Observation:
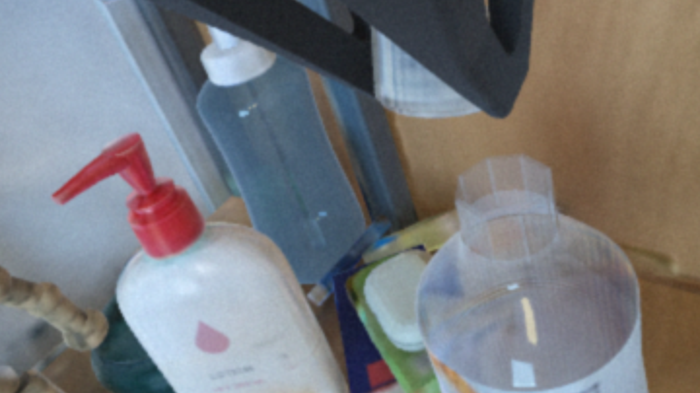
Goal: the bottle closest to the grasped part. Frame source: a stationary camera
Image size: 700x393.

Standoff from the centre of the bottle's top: 24.0 mm
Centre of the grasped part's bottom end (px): [441, 99]
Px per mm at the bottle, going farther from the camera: 2.7
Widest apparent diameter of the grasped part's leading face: 122 px
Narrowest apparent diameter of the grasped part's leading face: 36 px
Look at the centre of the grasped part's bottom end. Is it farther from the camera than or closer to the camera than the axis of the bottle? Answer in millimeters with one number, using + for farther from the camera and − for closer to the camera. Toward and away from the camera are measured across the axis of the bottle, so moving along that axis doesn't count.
4.1
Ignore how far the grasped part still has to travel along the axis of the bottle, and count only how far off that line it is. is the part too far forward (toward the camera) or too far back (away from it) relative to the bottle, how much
too far back, 4.1 mm
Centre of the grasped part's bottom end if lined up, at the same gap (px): [485, 99]
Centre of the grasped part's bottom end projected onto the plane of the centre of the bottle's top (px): [461, 181]
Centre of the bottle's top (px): [503, 184]
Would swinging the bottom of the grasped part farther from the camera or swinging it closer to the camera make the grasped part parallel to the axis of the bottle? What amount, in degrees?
13 degrees farther
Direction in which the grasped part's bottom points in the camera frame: [0.07, 0.95, 0.31]
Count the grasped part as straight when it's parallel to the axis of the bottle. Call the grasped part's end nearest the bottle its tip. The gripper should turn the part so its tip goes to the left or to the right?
So the tip goes to the right.
